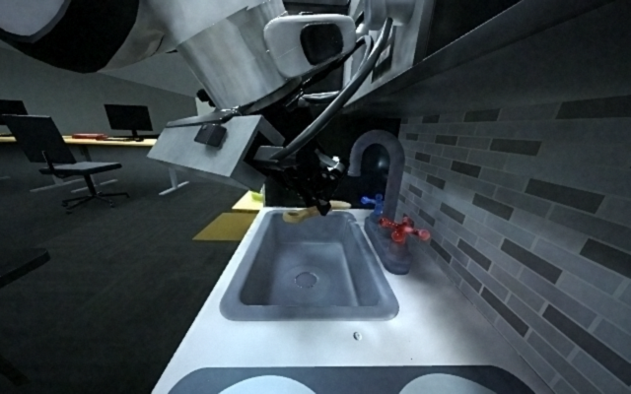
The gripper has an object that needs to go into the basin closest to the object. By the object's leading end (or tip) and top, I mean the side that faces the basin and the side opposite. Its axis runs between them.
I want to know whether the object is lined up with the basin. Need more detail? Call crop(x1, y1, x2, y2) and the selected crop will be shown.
crop(180, 70, 490, 380)
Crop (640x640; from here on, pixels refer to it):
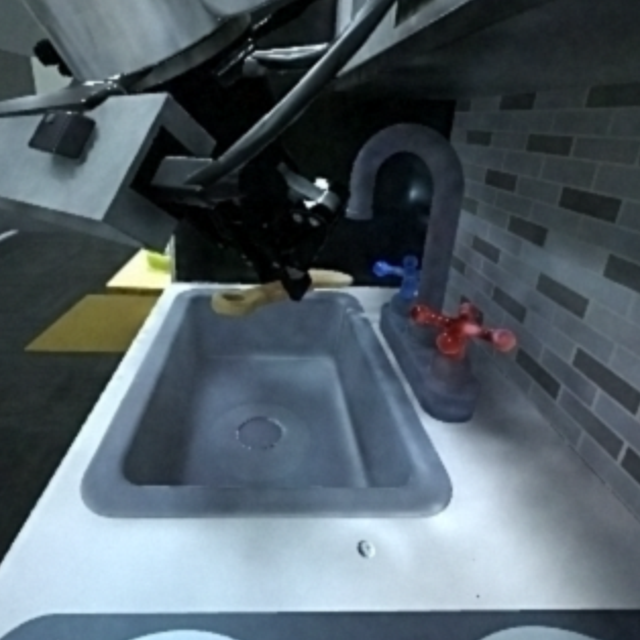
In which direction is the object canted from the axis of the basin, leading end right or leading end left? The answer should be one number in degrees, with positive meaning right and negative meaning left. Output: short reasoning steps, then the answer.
Leading end at (292, 291)
10 mm back along its center line: (294, 278)
If it were straight, that would be at (293, 279)
The difference has a component of 1.0 px right
At about 1.32 px/mm, that's 1.0 / 1.32 = 0.8 mm
Its top leans asin(0.8 / 10) = 5° that way, so its leading end points left
Answer: -5
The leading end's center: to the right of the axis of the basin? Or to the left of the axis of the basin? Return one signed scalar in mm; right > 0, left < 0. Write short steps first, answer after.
Leading end at (292, 291), basin at (268, 357)
Gap along the axis ≈ 46.8 mm
Pushed straight in, it lands at (289, 344)
Its miss has a component of 20.3 px right
Scale that way ≈ 1.28 px/mm
Offset = 20.3 / 1.28 = 15.9 mm
Answer: 15.9
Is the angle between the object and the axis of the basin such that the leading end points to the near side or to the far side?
near side
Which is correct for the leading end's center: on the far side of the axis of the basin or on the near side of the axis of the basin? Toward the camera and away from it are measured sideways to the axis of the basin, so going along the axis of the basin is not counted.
far side
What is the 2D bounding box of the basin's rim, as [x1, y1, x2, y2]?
[107, 293, 427, 488]
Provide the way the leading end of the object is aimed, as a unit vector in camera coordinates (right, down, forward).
[-0.12, 0.97, 0.23]
